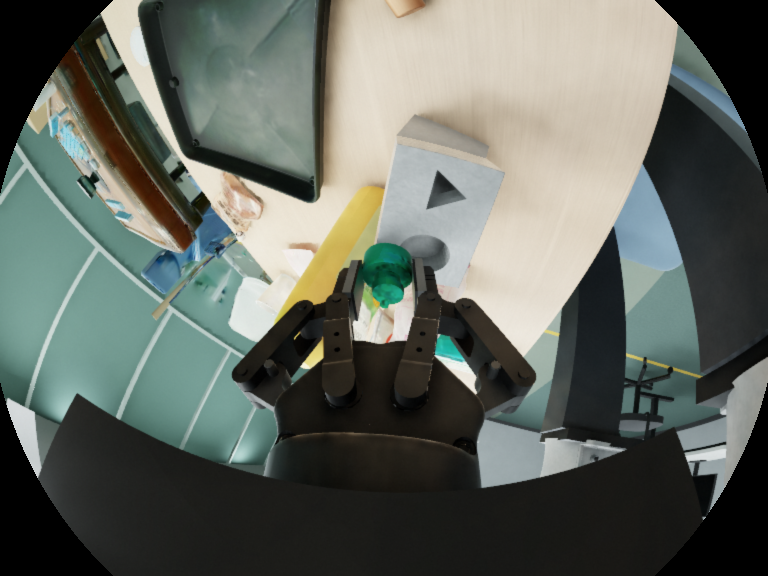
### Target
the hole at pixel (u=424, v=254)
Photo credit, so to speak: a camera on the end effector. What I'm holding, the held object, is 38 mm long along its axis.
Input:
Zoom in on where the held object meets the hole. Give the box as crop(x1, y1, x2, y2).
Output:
crop(270, 160, 460, 350)
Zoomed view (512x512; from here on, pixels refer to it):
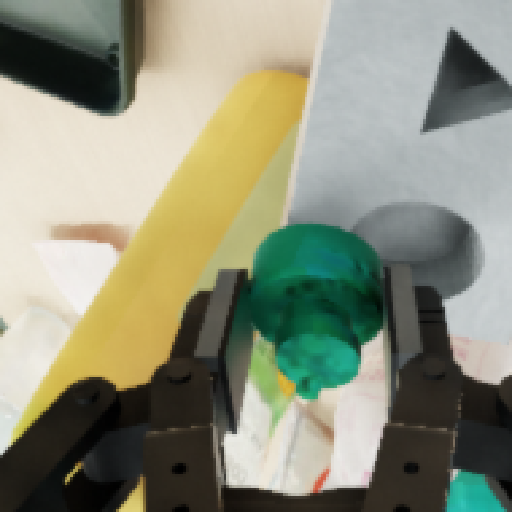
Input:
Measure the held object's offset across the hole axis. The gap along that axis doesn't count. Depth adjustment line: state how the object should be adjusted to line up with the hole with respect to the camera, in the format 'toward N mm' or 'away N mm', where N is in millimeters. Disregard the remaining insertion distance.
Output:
away 3.5 mm
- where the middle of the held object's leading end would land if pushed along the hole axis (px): [318, 251]
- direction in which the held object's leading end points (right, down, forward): [0.02, -0.67, 0.74]
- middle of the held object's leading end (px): [318, 269]
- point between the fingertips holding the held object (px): [315, 312]
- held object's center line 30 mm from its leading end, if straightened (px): [316, 339]
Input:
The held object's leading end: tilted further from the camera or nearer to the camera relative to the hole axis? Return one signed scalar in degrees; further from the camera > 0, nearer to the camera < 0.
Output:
-3
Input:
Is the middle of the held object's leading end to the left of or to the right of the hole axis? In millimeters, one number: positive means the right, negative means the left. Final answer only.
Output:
-27.0
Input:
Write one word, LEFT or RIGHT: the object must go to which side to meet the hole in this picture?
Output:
RIGHT
